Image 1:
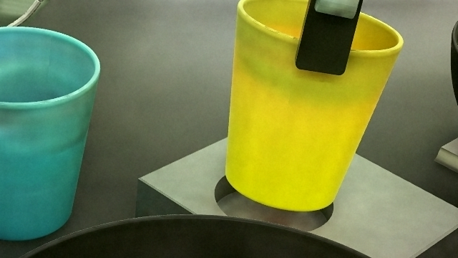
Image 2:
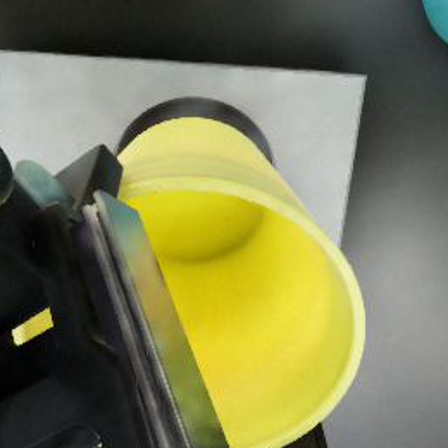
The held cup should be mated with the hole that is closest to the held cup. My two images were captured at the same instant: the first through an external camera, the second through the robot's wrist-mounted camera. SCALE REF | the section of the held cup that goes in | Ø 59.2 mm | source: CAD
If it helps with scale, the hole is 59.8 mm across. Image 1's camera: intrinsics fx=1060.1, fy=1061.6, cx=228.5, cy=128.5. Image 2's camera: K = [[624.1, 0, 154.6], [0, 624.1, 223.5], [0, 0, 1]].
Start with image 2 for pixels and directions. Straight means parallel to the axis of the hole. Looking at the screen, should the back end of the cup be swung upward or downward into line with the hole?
upward
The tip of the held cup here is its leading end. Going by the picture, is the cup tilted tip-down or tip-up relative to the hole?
tip-up
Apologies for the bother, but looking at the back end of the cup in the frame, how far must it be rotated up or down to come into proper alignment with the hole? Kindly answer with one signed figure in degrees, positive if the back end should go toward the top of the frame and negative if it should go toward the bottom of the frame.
+10°
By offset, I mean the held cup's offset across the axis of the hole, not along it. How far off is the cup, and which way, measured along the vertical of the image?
3.1 mm toward the bottom
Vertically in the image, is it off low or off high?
Low
